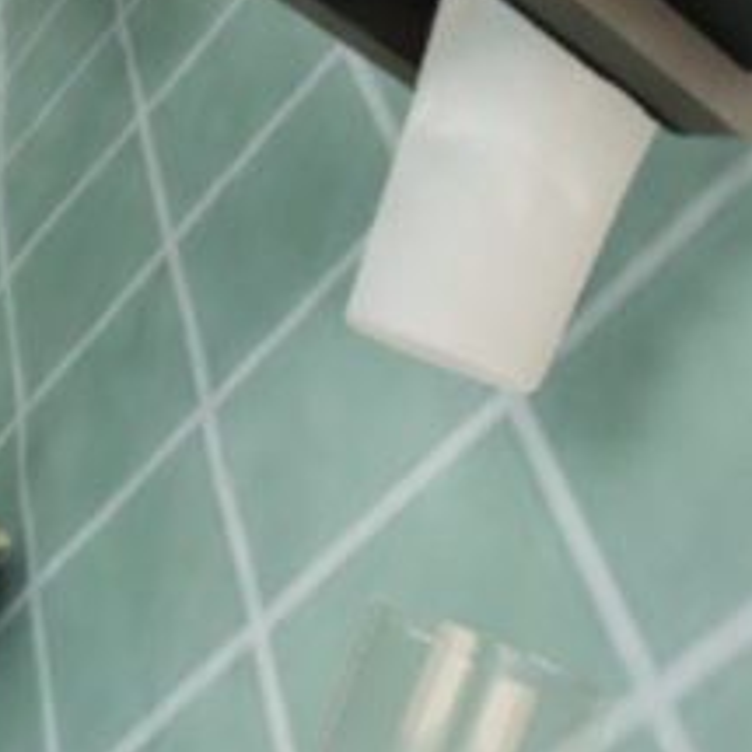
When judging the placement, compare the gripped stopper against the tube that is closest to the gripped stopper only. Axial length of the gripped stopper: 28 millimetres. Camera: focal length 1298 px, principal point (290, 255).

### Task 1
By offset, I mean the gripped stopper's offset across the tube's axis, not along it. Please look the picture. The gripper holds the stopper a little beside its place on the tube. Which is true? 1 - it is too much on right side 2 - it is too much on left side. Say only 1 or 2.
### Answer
2

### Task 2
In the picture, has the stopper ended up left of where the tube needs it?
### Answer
Yes

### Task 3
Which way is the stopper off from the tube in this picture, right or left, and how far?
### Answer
Left, 11.8 mm
